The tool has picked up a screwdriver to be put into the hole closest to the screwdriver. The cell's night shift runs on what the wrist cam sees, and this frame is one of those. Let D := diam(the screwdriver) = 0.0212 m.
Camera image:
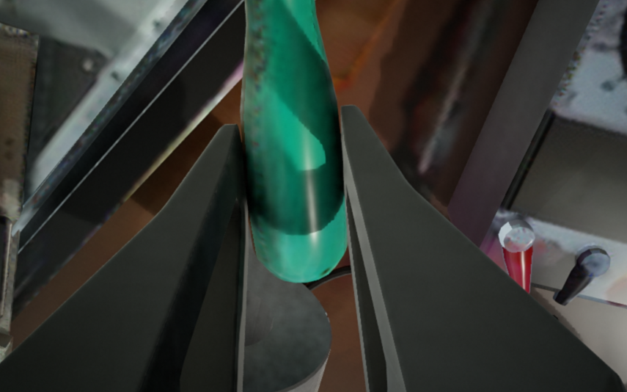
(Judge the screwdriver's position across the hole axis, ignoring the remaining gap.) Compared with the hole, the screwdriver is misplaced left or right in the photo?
Right

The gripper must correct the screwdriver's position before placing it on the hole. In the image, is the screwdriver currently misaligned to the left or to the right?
To the right

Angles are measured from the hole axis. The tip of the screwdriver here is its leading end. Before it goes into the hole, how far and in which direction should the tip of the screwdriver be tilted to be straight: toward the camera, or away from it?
8.7° toward the camera

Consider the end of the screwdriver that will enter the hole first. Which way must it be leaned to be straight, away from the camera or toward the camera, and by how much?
Toward the camera, 8.7°

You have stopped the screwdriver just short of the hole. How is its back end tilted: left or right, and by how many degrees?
Left, 14.7°

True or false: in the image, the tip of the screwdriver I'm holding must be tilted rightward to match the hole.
False
